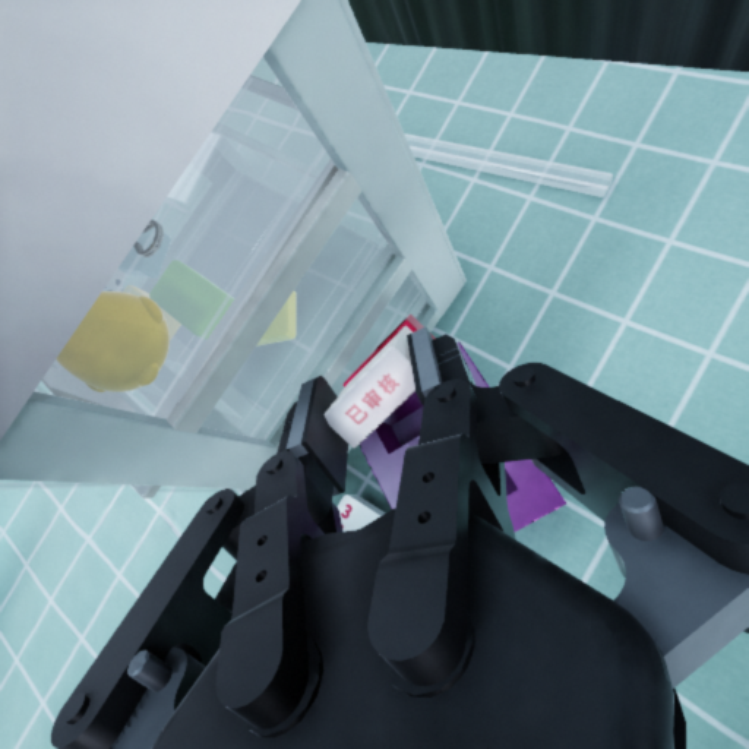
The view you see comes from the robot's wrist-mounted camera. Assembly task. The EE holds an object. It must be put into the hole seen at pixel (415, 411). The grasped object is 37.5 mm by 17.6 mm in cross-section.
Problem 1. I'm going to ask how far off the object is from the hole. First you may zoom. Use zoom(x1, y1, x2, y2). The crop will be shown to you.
zoom(250, 120, 630, 500)
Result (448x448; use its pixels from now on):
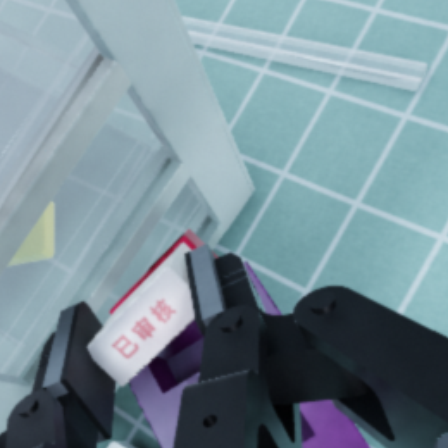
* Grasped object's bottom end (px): x=170, y=280
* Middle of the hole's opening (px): x=195, y=343
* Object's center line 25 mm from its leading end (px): x=162, y=295
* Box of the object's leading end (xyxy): [120, 227, 223, 330]
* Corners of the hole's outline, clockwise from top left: x=139, y=349, x=226, y=293, x=254, y=337, x=162, y=394
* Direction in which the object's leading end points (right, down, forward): [0.15, -0.23, 0.96]
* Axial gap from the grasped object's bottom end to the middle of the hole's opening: 8.4 mm
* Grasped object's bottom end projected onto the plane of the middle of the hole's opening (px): x=177, y=286
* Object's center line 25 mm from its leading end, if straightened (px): x=146, y=259

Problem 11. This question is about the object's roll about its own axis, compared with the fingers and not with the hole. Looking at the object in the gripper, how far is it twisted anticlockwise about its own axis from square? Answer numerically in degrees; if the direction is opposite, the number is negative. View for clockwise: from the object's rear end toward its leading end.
20

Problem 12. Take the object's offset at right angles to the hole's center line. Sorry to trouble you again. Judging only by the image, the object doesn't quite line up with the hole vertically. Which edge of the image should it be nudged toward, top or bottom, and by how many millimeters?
Bottom, 22.9 mm

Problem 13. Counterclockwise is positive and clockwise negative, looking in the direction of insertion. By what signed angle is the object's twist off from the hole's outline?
+11°

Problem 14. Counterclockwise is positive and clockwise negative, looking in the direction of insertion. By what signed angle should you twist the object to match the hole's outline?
-11°

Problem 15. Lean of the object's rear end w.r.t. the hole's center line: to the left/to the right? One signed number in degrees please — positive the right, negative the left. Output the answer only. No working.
10

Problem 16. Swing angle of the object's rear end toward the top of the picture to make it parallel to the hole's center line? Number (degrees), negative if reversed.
28

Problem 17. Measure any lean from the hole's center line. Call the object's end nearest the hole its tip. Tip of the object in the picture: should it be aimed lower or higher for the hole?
lower
